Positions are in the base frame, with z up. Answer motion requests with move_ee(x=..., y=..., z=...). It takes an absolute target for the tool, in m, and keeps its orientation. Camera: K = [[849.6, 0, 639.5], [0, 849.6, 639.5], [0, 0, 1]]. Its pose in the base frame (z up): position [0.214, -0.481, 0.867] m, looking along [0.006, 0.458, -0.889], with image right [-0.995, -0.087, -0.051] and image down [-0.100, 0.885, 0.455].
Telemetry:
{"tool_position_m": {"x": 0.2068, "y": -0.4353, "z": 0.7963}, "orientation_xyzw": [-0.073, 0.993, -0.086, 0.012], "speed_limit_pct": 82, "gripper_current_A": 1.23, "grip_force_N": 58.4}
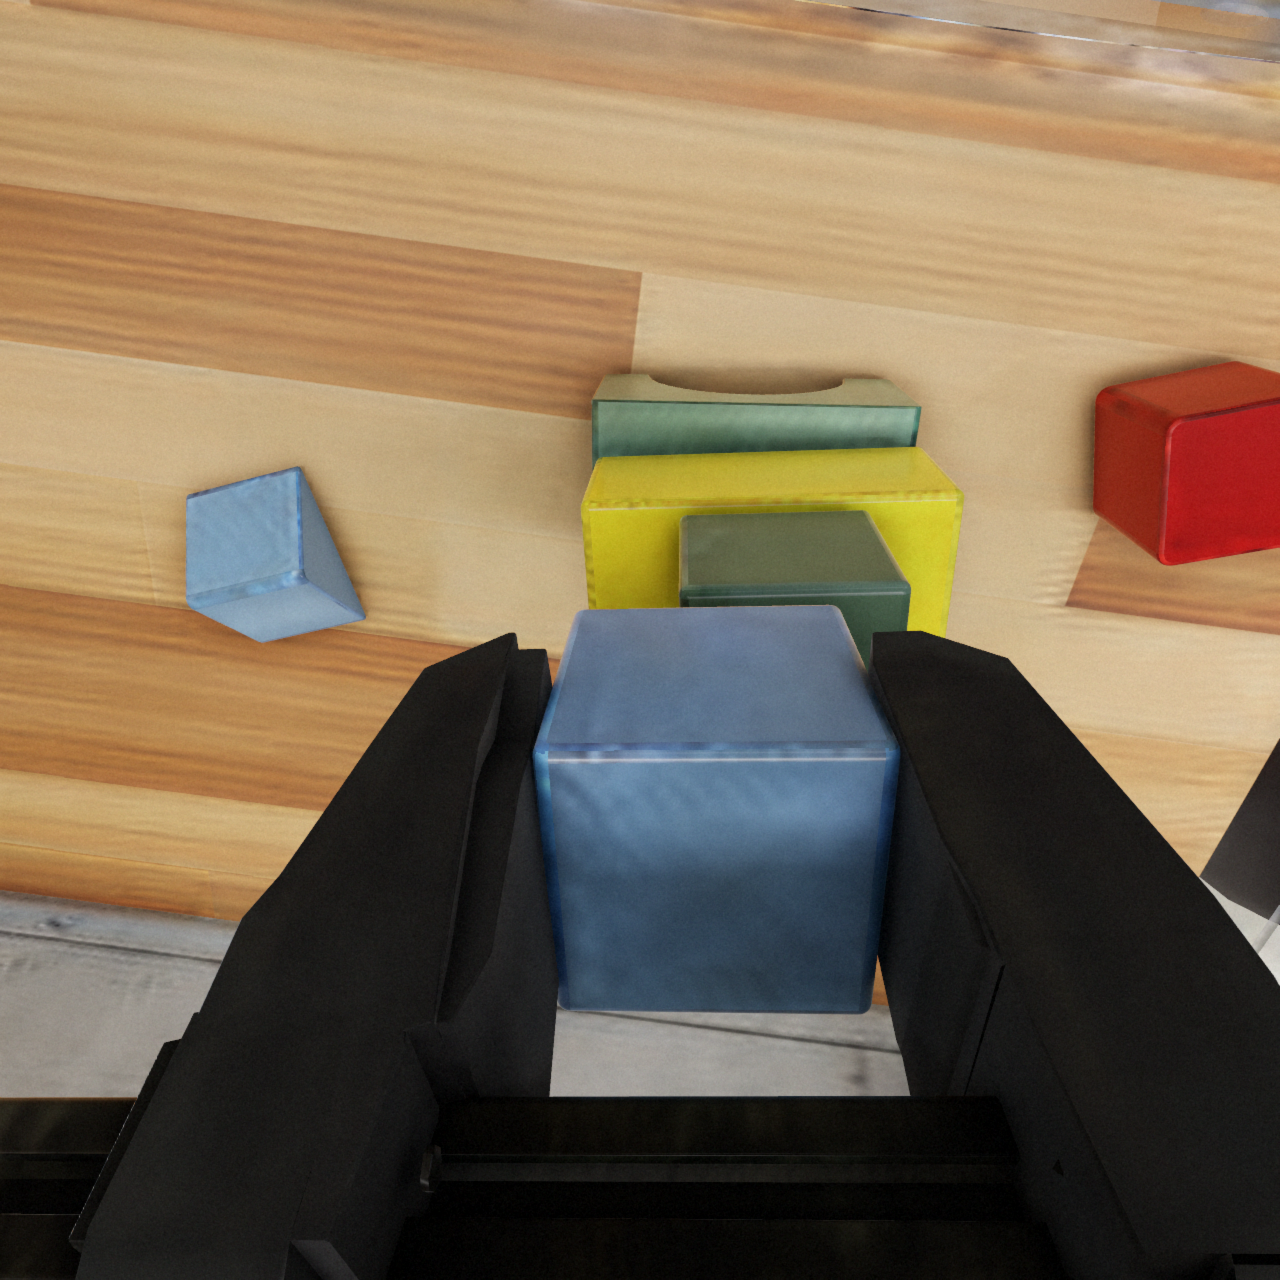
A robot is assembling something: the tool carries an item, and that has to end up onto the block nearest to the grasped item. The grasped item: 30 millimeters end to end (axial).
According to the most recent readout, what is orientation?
[-0.073, 0.993, -0.086, 0.012]

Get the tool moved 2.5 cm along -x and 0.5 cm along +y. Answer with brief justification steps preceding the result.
Now at {"x": 0.2068, "y": -0.4353, "z": 0.7963}
Move by {"x": -0.0250, "y": 0.0050, "z": 0.0000}
x: 0.2068 - 0.0250 = 0.1818
y: -0.4353 + 0.0050 = -0.4303
z: 0.7963 + 0.0000 = 0.7963
Answer: move_ee(x=0.1818, y=-0.4303, z=0.7963)

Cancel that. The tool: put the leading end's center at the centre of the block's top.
move_ee(x=0.1948, y=-0.4324, z=0.7822)
